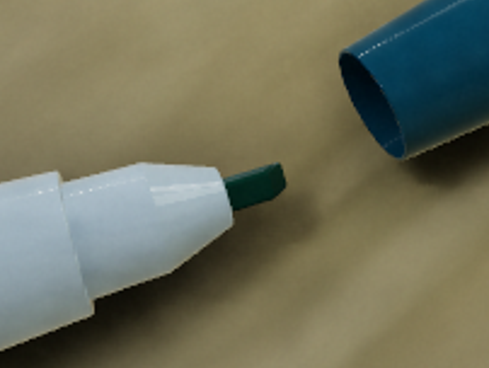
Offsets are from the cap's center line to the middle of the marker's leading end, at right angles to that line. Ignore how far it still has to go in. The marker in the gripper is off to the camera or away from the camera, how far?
Away from the camera, 2.4 mm.
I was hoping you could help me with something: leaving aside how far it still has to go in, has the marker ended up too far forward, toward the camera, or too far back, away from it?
back
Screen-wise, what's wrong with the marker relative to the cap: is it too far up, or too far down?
It's too far down on the screen.
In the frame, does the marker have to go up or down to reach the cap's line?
It has to go up in the frame.
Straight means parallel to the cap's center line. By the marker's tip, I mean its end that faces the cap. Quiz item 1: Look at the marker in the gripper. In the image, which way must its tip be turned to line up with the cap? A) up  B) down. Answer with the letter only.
A
